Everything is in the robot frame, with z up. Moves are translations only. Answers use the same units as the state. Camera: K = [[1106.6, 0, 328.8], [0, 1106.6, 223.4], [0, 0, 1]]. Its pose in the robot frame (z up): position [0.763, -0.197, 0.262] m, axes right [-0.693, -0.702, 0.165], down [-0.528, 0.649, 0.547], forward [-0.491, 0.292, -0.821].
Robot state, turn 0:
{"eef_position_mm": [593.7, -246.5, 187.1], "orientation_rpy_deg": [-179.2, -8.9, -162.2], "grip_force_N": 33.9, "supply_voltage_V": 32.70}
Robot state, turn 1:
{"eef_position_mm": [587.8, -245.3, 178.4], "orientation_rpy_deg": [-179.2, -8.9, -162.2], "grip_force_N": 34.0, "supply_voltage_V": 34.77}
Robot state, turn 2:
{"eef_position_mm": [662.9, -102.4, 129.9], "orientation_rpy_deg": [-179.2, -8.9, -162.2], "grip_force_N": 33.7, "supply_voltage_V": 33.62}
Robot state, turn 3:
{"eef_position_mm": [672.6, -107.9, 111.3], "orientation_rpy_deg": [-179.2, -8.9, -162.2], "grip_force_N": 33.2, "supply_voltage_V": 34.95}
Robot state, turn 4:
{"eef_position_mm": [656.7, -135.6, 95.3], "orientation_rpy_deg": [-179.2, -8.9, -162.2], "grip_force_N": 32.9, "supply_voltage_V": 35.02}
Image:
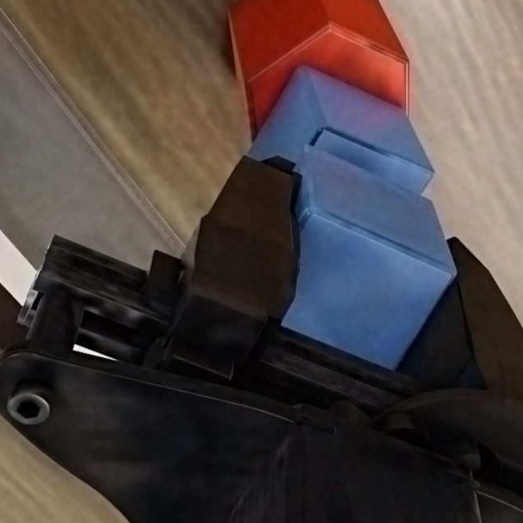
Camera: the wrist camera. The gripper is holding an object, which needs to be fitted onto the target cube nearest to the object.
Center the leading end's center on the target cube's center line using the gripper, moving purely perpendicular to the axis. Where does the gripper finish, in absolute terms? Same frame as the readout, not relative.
[652.1, -137.3, 95.3]

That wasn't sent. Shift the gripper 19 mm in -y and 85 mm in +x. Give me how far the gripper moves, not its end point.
[85.0, -19.0, 0.0]
